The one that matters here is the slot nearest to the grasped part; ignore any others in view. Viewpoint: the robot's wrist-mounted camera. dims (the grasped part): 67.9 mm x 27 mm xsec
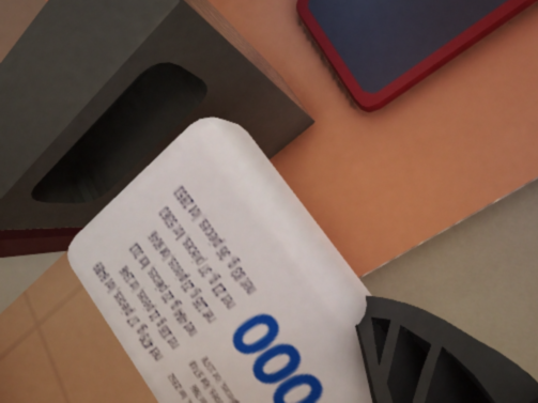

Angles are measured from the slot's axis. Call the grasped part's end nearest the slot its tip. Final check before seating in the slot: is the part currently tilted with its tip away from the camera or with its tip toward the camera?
It is tilted with its tip 7° toward the camera.
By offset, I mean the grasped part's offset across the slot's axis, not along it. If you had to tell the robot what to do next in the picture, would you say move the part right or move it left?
I'd say move it left.
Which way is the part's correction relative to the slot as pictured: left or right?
Left
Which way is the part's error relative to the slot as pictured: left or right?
Right
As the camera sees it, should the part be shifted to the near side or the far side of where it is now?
the far side
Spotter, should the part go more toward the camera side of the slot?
No
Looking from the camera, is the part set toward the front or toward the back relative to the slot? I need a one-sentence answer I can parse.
It is set toward the front.
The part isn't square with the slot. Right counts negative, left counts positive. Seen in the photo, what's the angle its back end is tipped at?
-6°
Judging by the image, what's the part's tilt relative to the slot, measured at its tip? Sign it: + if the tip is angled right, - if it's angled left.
-6°
